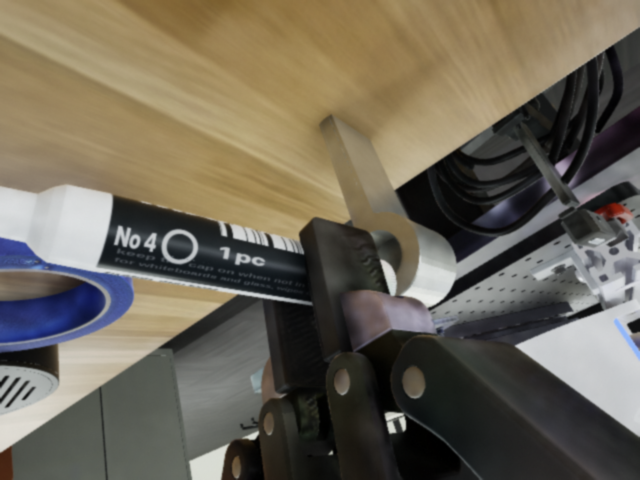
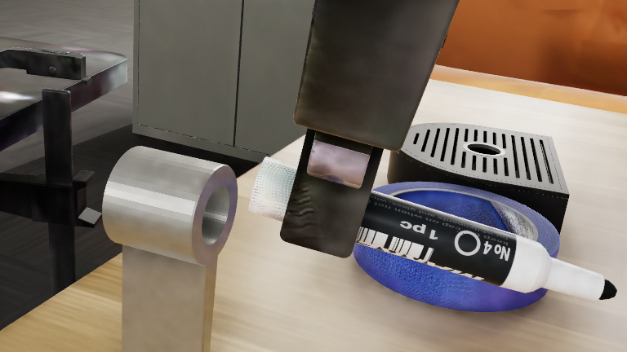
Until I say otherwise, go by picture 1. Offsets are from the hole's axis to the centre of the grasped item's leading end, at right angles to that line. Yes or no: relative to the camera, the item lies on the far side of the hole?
No
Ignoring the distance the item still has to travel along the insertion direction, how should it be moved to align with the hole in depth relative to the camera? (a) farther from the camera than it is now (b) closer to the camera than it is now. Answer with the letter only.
a
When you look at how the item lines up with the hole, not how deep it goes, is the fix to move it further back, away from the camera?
Yes
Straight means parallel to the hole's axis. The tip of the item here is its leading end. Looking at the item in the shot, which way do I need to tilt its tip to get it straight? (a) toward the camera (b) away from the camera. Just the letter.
b
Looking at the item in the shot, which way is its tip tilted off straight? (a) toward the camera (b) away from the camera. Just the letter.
a
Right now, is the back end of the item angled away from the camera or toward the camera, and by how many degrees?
Away from the camera, 16 degrees
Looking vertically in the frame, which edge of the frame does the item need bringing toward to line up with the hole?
The top edge
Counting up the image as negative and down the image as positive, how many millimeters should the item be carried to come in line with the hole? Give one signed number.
-10.3 mm
